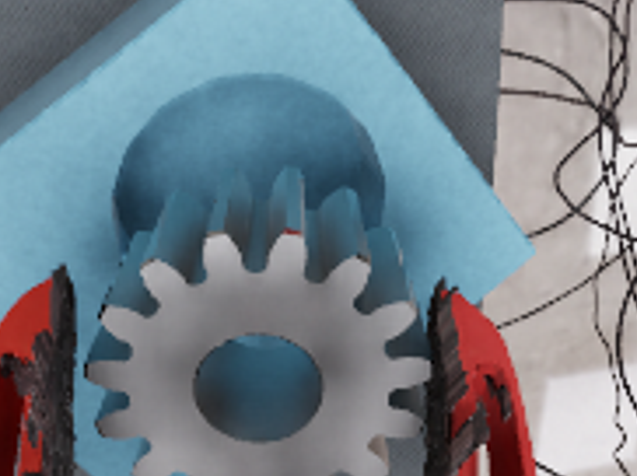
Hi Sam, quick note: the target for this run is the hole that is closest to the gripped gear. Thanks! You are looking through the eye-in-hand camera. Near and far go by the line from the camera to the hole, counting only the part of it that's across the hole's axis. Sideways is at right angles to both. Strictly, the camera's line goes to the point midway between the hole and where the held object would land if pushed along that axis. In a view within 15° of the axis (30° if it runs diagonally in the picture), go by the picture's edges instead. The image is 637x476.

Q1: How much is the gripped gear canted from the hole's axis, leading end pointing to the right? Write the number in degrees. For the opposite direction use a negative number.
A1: 10

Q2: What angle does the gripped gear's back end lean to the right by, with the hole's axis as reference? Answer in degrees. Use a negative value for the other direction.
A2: -10

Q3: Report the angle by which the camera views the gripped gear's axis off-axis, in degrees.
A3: 25

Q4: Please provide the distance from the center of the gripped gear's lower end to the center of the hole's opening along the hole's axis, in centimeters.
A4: 1.8

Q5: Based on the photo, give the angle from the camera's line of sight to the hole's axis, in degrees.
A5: 22

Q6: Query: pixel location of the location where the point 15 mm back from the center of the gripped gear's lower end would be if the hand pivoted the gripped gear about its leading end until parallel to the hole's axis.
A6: [282, 350]

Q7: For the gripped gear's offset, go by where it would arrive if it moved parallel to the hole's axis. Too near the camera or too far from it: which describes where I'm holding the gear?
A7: Too far from it.

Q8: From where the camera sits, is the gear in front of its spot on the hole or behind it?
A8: behind

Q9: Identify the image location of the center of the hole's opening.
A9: [251, 207]

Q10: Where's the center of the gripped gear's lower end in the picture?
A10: [264, 302]

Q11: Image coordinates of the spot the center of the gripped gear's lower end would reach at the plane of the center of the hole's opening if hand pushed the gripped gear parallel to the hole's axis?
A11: [247, 256]

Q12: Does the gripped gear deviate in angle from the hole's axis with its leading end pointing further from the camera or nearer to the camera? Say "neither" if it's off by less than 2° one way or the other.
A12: further

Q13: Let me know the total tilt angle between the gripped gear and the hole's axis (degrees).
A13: 11
